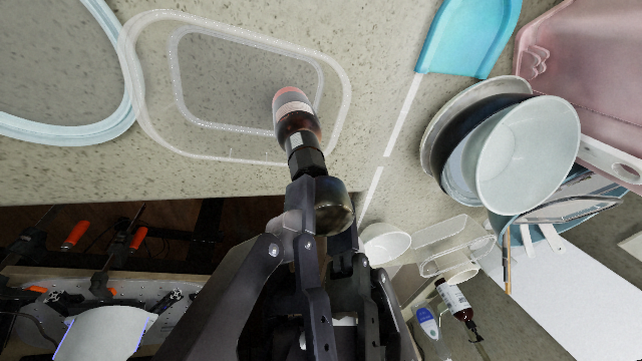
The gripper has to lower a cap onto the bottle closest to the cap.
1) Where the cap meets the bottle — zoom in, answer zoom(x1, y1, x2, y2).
zoom(250, 120, 360, 230)
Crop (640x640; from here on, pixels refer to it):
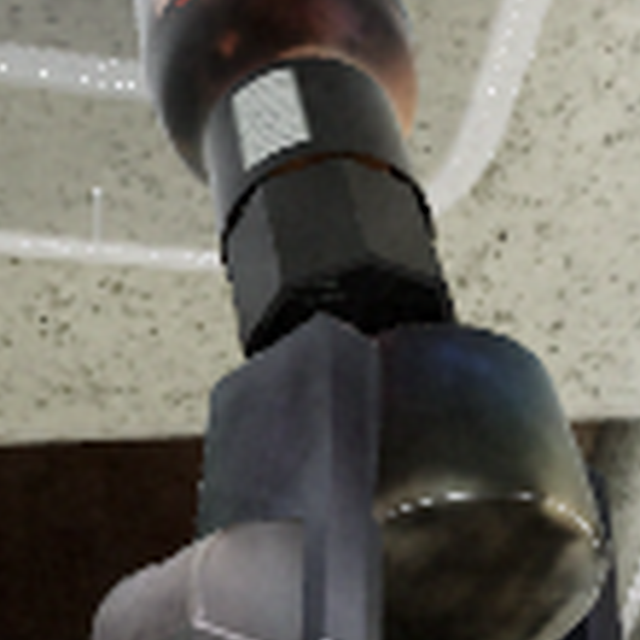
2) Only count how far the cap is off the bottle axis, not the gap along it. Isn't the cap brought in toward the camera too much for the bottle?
No
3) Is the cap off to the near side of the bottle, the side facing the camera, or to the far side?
far
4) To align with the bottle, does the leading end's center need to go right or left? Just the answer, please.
left
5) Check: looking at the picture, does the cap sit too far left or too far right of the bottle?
Too far right
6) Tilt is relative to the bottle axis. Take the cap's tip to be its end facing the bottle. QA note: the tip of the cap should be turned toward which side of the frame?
Left
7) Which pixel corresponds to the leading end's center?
[419, 426]
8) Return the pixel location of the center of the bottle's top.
[356, 347]
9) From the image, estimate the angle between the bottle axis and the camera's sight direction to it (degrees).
41°
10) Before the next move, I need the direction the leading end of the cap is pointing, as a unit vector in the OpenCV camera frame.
[-0.17, -0.68, 0.71]
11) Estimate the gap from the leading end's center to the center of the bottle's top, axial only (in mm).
12 mm
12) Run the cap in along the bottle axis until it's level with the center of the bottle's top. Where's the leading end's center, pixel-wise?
[399, 361]
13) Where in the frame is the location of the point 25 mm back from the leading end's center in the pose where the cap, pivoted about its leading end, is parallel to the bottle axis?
[470, 592]
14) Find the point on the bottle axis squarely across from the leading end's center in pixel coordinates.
[374, 413]
